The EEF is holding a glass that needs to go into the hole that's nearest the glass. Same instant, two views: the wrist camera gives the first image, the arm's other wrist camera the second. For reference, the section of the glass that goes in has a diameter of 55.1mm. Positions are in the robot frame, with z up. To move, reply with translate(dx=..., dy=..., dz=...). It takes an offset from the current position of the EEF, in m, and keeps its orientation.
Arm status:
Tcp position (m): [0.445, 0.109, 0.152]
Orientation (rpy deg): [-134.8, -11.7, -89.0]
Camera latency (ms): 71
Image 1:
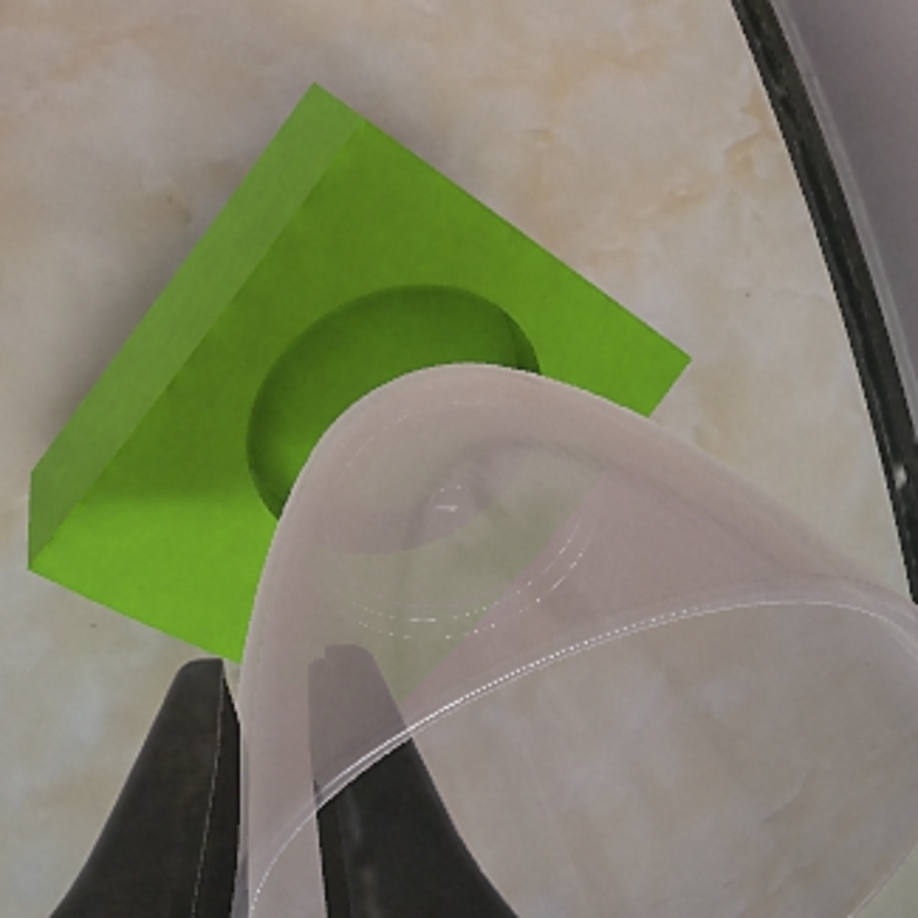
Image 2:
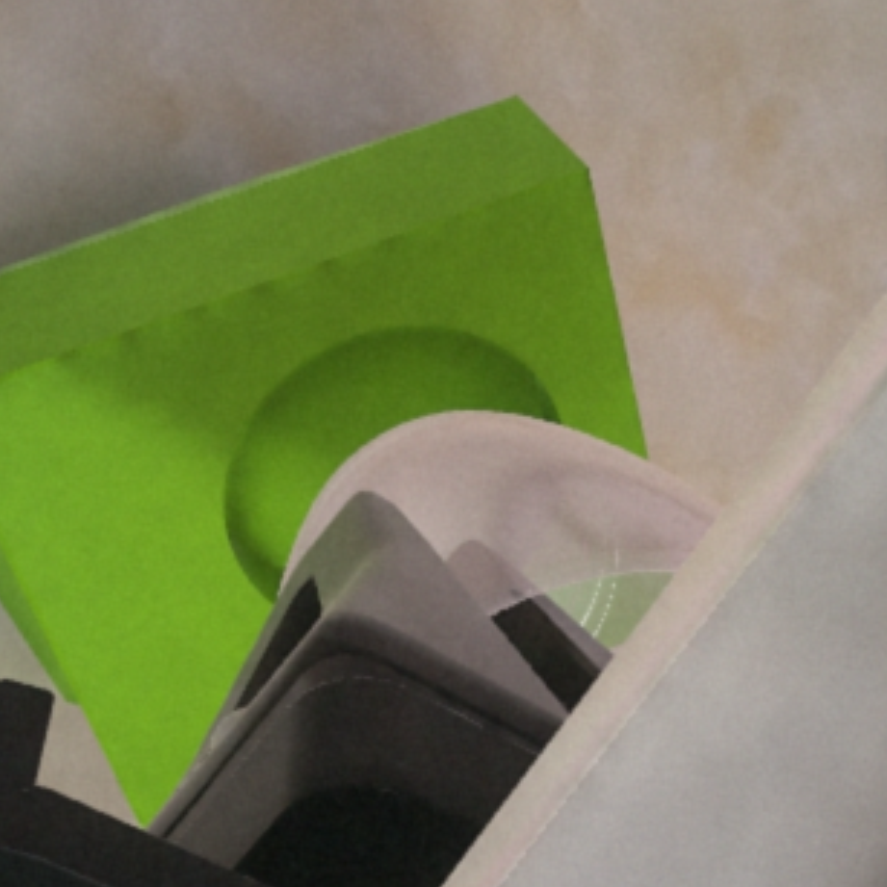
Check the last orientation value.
[-134.8, -11.7, -89.0]

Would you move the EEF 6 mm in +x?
translate(dx=0.006, dy=0.000, dz=0.000)
